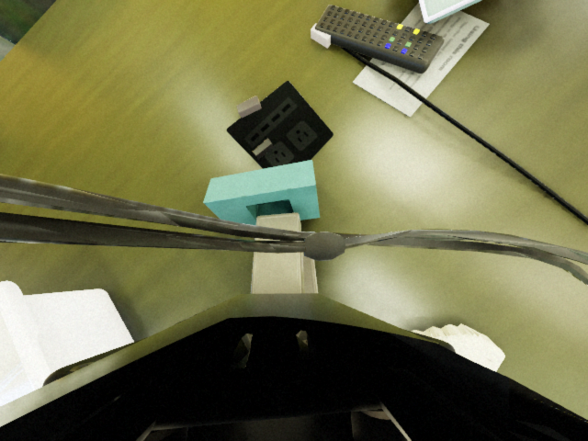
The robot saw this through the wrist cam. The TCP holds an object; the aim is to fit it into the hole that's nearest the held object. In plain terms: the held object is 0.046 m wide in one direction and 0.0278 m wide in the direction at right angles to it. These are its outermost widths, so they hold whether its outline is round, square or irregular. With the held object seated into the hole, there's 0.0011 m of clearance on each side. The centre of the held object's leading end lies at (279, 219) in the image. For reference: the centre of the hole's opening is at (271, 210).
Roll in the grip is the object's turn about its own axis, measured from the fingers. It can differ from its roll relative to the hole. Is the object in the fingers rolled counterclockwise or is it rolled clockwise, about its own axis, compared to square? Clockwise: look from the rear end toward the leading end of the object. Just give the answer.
Counterclockwise
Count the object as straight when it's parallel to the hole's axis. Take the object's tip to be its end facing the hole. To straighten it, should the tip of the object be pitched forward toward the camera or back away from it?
The tip should be pitched back away from the camera.
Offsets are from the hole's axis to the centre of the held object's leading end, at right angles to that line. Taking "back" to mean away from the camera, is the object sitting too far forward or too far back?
too far back
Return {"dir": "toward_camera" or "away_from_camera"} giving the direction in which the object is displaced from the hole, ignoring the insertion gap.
{"dir": "away_from_camera"}
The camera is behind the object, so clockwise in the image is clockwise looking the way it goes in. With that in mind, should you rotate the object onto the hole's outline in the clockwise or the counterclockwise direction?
Rotate it in the counterclockwise direction.
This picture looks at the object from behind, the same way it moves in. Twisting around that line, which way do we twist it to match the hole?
Counterclockwise.
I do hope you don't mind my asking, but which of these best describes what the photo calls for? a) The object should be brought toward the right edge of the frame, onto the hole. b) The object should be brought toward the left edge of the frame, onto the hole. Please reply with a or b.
b
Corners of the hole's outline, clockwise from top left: (245, 206), (289, 199), (294, 215), (255, 220)
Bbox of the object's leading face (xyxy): [256, 211, 300, 226]
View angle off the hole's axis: 54 degrees
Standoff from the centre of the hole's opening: 7 mm
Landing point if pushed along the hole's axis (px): (279, 214)
